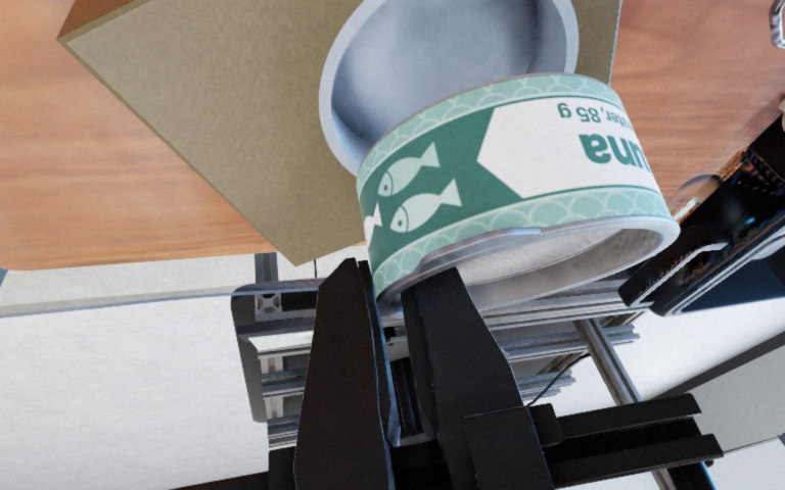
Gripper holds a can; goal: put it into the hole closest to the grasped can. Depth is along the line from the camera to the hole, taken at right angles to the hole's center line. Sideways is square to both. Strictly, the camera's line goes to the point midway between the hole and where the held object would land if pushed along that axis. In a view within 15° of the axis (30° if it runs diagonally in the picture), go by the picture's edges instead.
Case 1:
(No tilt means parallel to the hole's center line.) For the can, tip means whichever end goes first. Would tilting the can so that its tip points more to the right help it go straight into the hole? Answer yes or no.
no
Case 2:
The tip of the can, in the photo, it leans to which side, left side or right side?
right
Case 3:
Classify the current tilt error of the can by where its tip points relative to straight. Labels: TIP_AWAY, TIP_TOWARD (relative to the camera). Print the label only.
TIP_TOWARD
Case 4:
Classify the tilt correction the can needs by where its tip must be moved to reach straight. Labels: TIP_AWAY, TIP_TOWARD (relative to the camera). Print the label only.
TIP_AWAY
